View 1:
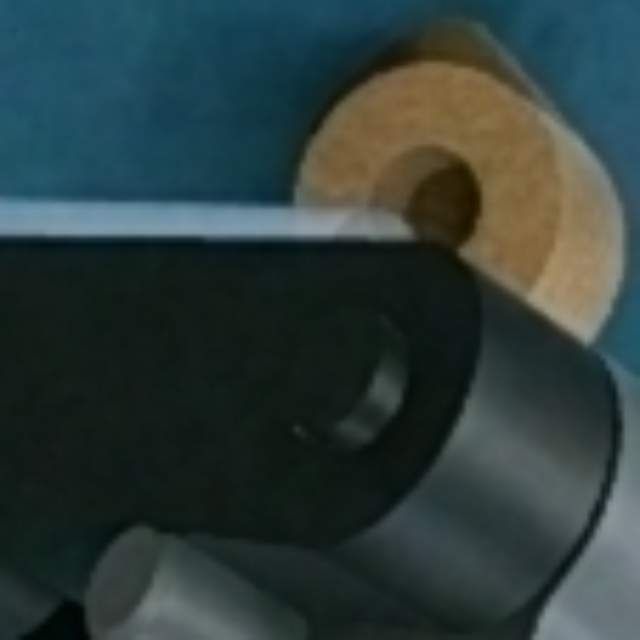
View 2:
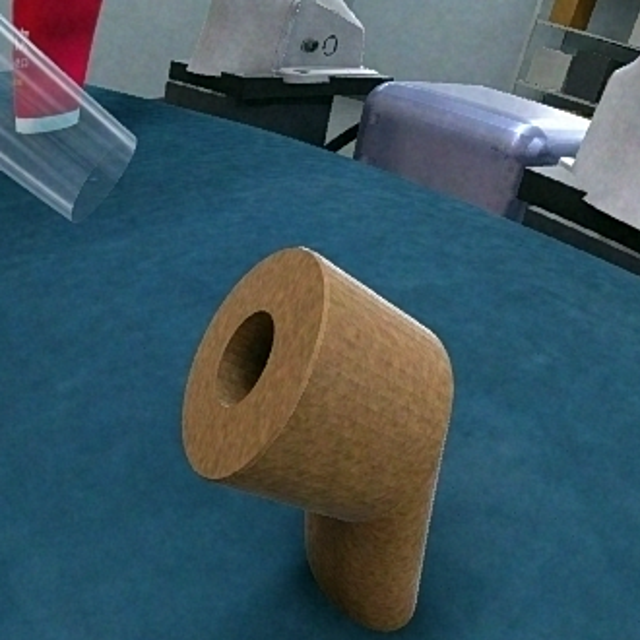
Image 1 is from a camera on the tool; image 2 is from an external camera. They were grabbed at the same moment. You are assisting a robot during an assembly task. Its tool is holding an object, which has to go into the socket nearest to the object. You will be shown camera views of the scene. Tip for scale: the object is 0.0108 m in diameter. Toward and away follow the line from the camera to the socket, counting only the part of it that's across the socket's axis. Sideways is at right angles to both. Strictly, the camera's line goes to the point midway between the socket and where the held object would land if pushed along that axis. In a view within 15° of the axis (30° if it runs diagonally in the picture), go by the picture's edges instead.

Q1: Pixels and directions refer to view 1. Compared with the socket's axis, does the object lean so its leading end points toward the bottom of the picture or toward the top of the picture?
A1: up
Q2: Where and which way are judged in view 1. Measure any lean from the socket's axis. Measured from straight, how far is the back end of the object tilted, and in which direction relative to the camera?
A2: 5°, toward the camera
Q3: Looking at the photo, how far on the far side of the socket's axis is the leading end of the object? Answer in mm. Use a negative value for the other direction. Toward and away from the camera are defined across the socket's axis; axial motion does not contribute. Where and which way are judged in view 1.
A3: -10.7
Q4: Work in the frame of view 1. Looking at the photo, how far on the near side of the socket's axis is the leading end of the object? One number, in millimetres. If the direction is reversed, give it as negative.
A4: 10.7
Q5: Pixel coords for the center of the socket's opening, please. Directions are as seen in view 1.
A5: [425, 203]
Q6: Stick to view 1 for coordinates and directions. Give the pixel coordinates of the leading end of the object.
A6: [373, 259]
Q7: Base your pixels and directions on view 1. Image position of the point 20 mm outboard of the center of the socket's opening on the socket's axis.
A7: [370, 168]
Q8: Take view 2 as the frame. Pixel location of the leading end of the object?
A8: [102, 178]
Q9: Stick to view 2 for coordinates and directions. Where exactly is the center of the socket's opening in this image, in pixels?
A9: [243, 357]
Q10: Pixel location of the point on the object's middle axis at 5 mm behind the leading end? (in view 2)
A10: [70, 152]
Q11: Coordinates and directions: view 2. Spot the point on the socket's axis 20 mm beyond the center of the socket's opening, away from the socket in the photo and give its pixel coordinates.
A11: [125, 299]
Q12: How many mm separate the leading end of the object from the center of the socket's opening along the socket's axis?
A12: 31.8 mm
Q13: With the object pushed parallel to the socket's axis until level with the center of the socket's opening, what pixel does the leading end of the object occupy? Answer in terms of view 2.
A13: [305, 301]
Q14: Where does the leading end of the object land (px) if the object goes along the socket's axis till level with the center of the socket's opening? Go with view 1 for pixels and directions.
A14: [462, 309]
